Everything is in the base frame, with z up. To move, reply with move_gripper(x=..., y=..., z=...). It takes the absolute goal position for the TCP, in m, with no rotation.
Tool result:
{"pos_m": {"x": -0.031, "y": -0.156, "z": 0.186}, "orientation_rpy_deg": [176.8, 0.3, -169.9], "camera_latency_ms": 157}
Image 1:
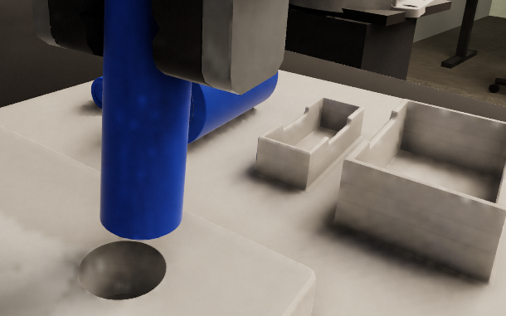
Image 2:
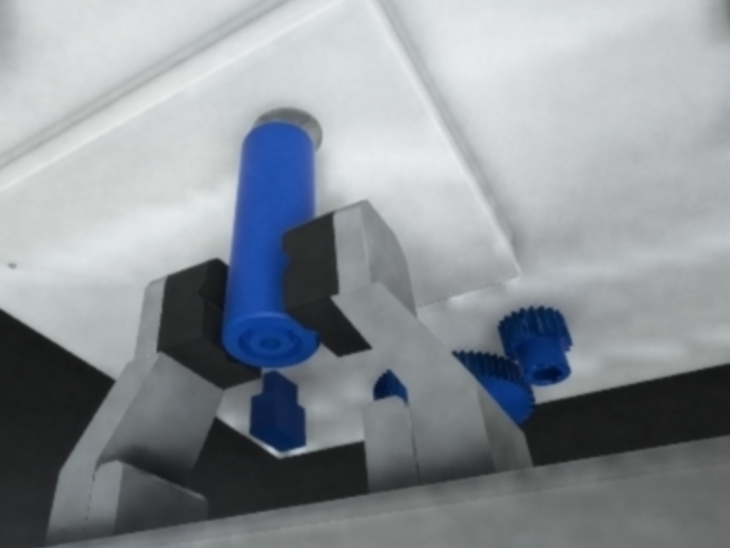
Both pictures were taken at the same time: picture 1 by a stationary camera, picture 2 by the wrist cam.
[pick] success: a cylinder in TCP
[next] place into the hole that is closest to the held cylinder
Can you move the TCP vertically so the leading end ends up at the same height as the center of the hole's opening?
move_gripper(x=-0.031, y=-0.156, z=0.177)
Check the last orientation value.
[176.8, 0.3, -169.9]
